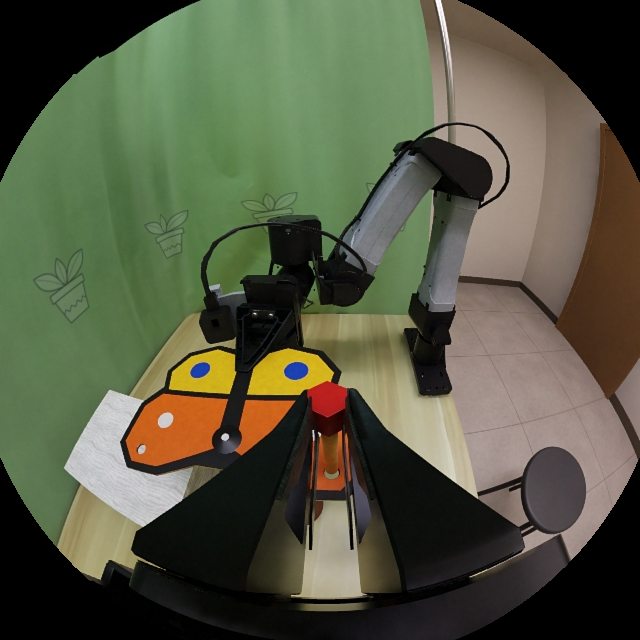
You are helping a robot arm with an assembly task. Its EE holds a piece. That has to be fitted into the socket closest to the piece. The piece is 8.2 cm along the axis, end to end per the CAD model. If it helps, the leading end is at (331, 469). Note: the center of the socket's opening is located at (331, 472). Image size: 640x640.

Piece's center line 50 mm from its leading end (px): (329, 436)
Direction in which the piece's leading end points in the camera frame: [0.06, 0.81, 0.58]
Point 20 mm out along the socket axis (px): (331, 462)
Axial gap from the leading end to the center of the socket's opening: 1 mm
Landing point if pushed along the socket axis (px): (331, 470)
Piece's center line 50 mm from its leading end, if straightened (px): (331, 436)

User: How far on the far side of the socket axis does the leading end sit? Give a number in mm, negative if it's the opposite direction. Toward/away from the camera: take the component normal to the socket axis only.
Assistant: 2

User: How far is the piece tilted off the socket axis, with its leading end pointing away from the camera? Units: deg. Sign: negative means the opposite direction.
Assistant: 0
